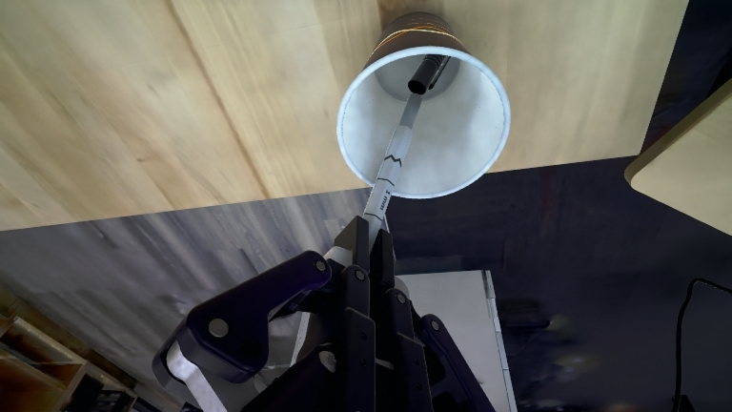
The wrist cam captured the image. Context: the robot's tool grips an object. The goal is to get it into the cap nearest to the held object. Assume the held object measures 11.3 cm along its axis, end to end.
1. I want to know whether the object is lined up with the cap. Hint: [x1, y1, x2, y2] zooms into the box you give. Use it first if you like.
[370, 50, 470, 150]
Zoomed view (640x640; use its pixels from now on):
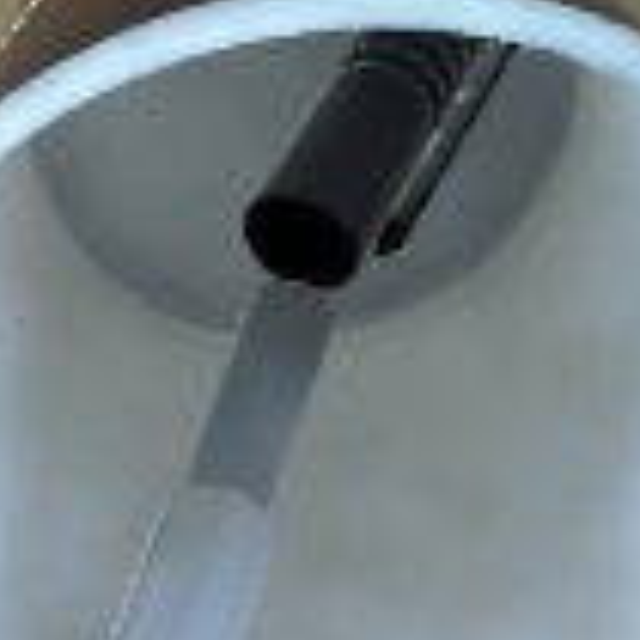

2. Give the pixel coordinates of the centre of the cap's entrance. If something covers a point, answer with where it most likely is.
(299, 243)

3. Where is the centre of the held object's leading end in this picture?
(291, 314)

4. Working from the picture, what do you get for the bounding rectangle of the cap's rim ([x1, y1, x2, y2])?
[250, 201, 349, 284]

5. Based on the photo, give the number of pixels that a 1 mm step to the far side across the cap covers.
7.1

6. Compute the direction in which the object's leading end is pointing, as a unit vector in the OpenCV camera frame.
[0.32, -0.85, 0.42]

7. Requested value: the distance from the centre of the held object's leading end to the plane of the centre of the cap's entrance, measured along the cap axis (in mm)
5 mm

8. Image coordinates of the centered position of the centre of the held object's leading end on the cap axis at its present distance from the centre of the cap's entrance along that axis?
(280, 276)

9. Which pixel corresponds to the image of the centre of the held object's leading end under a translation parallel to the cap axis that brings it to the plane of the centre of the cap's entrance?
(310, 282)

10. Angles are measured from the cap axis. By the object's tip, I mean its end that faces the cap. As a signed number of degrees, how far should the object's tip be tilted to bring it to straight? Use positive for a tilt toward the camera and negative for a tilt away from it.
+4°

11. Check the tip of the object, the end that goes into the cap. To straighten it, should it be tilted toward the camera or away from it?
Toward the camera

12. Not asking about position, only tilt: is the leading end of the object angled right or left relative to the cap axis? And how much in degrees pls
left, 8 deg

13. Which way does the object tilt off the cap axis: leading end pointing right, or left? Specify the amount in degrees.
left, 8 deg

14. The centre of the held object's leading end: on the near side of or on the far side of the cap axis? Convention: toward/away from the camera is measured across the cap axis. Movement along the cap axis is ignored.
far side

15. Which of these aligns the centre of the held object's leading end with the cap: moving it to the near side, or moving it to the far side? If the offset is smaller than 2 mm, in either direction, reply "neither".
near side

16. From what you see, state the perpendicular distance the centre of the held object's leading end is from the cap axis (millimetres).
5 mm
